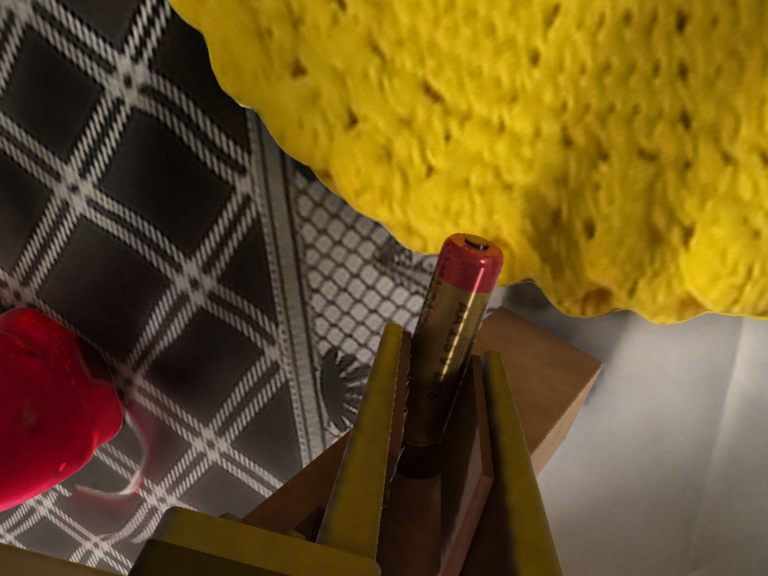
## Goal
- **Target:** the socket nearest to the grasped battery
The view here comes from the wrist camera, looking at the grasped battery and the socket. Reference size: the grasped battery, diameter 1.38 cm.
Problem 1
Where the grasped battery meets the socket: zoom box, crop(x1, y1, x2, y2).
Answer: crop(300, 200, 620, 520)
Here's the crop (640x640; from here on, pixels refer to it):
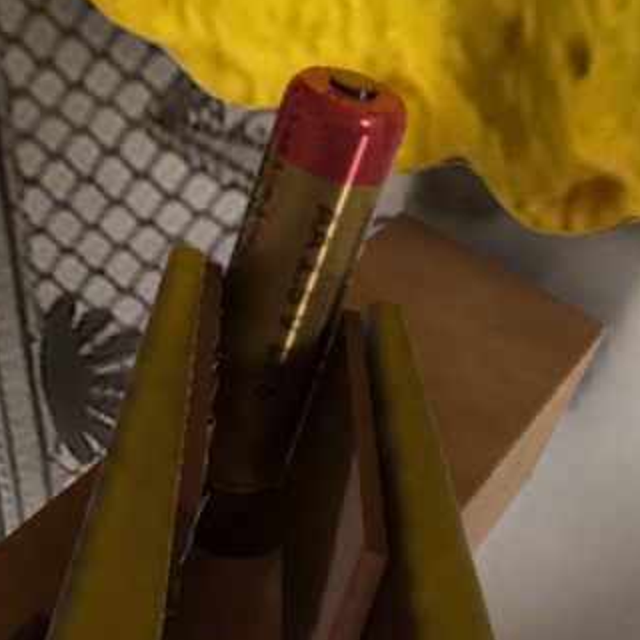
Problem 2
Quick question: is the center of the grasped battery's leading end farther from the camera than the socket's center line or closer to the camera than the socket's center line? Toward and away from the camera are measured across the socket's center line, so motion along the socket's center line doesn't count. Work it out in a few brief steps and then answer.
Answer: Leading end at [225, 458], socket at [224, 504]
Gap along the axis ≈ 4.4 mm
Pushed straight in, it lands at [216, 484]
Its miss has a component of 16.1 px farther from the camera
Scale that way ≈ 5.8 px/mm
Offset = 16.1 / 5.8 = 2.8 mm
So: farther
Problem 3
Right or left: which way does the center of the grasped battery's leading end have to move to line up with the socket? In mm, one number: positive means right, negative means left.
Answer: 1.7
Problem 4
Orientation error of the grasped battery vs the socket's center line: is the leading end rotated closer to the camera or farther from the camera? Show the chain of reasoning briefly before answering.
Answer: If it were straight, the grasped battery would be seen about 48° from end-on
It's seen about 57° from end-on
Its tail end leans 57 - 48 = 9° farther from the camera, so its leading end points closer to the camera
So: closer
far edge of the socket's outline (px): [239, 460]
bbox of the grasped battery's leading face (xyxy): [170, 424, 280, 496]
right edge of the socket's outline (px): [290, 529]
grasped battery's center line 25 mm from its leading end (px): [286, 281]
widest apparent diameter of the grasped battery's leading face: 116 px
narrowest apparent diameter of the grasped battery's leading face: 63 px
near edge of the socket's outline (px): [207, 552]
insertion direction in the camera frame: [-0.23, 0.81, 0.53]
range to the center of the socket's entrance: 18.0 cm
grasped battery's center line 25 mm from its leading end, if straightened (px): [282, 298]
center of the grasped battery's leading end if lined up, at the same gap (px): [233, 478]
